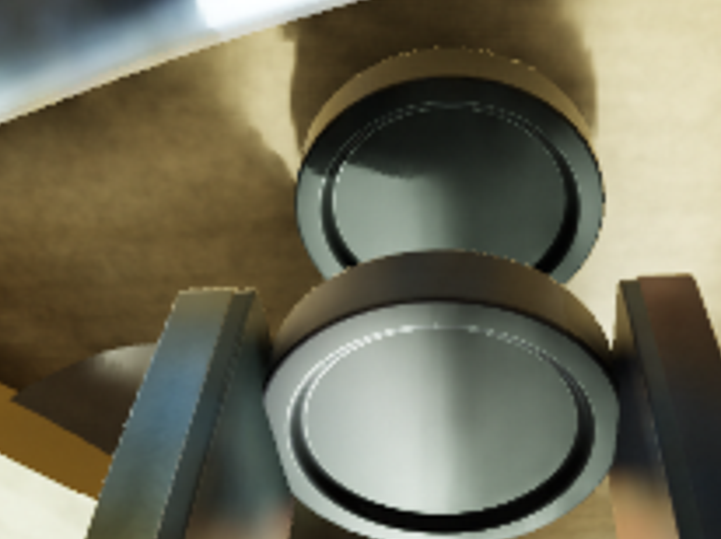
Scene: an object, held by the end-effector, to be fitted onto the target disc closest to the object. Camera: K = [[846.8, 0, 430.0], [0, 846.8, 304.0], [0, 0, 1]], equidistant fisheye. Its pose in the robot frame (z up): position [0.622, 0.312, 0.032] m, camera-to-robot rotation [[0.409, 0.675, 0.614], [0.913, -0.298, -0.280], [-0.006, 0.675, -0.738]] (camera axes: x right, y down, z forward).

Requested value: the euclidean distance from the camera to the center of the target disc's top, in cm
8.6 cm
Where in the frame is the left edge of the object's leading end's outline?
(270,389)
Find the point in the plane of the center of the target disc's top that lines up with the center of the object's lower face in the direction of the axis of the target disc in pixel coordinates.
(440,267)
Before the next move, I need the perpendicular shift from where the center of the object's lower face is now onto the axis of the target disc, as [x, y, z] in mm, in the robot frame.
[-5.8, 3.6, 0.0]
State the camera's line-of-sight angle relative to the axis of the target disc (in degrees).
37°
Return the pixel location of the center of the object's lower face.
(441,390)
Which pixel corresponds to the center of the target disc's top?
(450,216)
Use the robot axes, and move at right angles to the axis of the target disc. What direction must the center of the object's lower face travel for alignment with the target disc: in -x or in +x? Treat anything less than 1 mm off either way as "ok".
-x
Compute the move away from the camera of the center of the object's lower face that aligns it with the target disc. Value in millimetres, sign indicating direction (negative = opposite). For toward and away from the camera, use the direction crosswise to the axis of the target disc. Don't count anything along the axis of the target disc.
-6.7
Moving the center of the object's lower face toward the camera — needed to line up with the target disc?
Yes
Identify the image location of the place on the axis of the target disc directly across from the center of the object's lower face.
(452,338)
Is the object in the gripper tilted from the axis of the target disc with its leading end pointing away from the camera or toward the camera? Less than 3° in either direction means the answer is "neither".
Away
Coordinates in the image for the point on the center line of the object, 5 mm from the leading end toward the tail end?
(440,430)
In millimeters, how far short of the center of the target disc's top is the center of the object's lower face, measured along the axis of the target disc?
17.5 mm
